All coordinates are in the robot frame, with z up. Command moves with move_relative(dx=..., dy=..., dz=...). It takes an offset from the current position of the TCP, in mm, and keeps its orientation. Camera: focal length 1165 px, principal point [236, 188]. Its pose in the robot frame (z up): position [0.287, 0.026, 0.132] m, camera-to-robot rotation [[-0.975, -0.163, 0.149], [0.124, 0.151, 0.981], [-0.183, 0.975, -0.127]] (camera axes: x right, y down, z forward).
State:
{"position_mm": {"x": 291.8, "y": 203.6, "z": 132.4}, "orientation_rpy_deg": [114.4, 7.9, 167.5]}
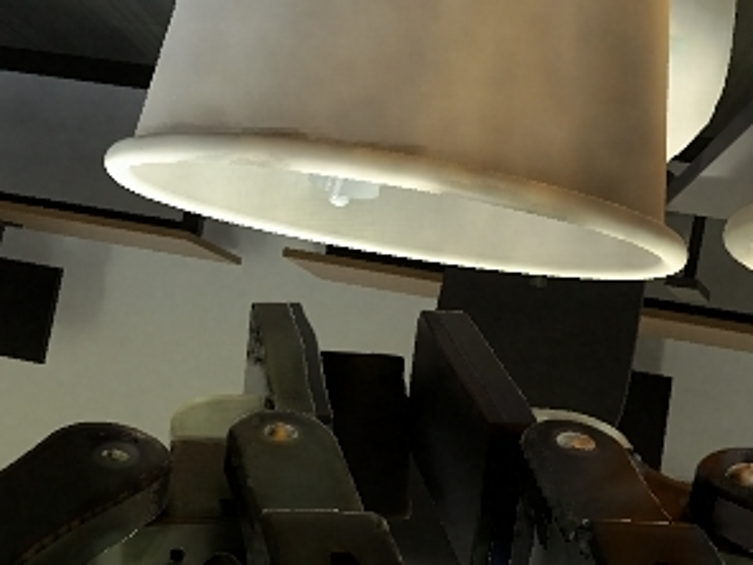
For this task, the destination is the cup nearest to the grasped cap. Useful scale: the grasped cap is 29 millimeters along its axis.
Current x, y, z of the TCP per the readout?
{"x": 291.8, "y": 203.6, "z": 132.4}
